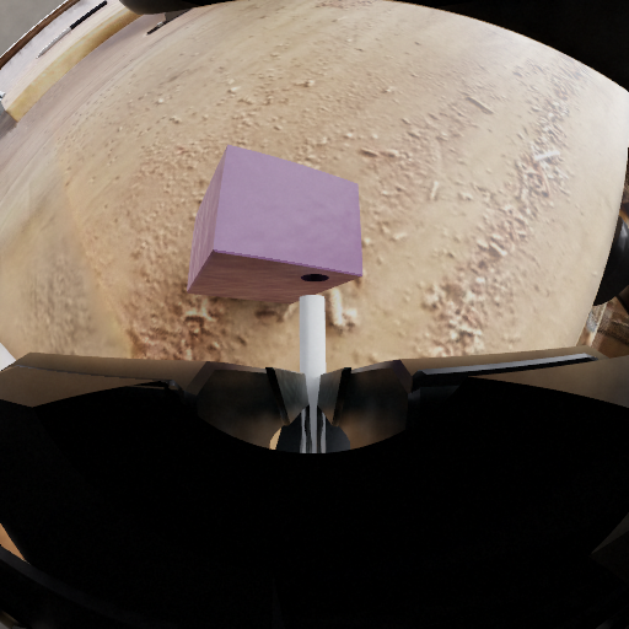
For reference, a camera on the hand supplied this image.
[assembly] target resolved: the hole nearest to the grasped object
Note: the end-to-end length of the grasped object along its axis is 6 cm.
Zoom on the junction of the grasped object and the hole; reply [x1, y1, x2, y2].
[240, 220, 410, 390]
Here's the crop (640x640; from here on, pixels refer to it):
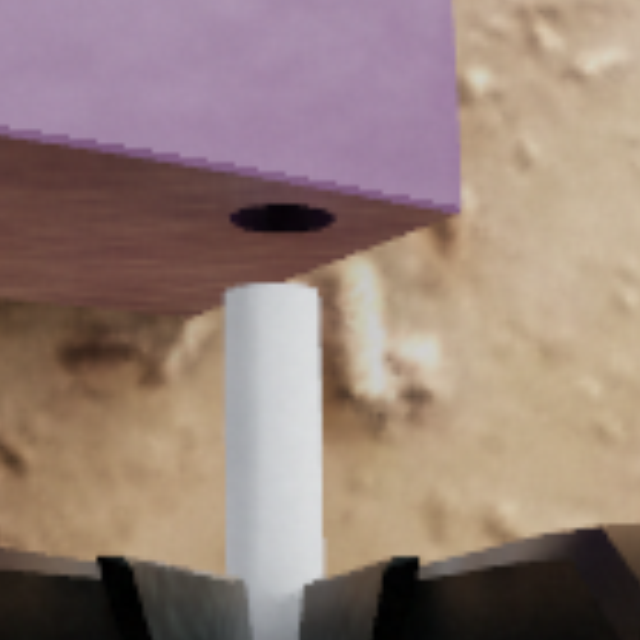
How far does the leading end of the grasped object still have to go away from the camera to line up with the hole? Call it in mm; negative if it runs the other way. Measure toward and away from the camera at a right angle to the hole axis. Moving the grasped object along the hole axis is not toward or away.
+3.1
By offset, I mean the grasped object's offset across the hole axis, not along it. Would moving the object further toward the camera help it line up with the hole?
No
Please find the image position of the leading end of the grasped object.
(271, 294)
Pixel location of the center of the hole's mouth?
(282, 219)
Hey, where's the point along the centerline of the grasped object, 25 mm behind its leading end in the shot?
(275, 601)
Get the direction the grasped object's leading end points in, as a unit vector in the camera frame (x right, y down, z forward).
[-0.01, -0.98, 0.17]
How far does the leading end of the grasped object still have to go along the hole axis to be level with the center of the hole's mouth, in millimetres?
7.3 mm
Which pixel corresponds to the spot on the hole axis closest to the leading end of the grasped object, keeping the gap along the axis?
(281, 302)
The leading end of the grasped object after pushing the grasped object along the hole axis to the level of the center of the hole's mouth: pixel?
(271, 209)
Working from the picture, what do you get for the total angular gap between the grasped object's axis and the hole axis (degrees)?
1 deg
